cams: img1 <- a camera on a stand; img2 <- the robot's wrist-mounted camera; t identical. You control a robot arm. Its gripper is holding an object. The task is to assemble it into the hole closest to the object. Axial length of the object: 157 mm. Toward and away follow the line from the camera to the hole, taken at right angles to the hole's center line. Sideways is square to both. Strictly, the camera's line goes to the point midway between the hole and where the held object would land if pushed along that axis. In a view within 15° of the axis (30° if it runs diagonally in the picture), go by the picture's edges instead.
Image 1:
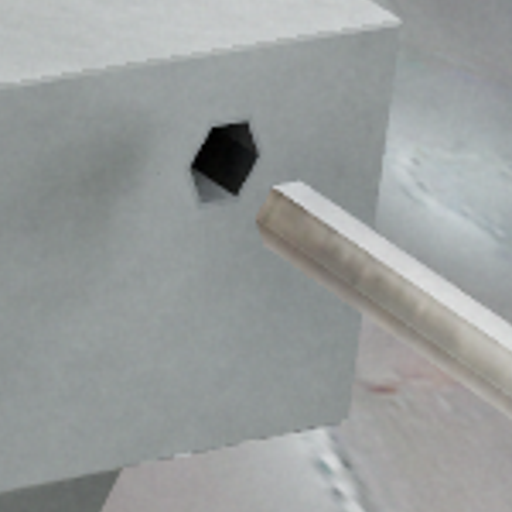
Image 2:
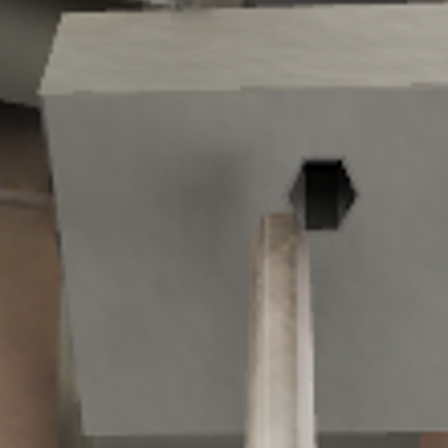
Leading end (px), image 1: (281, 212)
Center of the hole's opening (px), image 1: (224, 162)
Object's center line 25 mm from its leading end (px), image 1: (471, 344)
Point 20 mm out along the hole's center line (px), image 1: (367, 257)
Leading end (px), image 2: (279, 239)
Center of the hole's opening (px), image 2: (322, 196)
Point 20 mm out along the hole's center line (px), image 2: (323, 289)
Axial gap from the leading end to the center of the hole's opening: 13.5 mm
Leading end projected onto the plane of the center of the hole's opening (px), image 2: (281, 178)
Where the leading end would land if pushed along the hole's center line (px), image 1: (185, 148)
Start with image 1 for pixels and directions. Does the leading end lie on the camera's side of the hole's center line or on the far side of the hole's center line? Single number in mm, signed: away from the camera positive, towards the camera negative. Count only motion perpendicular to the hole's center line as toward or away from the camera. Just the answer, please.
-4.5
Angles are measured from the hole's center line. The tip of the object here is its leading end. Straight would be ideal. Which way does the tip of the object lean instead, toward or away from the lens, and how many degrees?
Toward the lens, 2°
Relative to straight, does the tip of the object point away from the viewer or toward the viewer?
toward
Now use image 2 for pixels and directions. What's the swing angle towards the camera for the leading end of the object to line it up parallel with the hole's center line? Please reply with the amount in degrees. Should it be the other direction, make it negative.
-2
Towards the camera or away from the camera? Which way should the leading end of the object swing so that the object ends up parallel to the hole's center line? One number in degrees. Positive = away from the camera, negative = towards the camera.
2
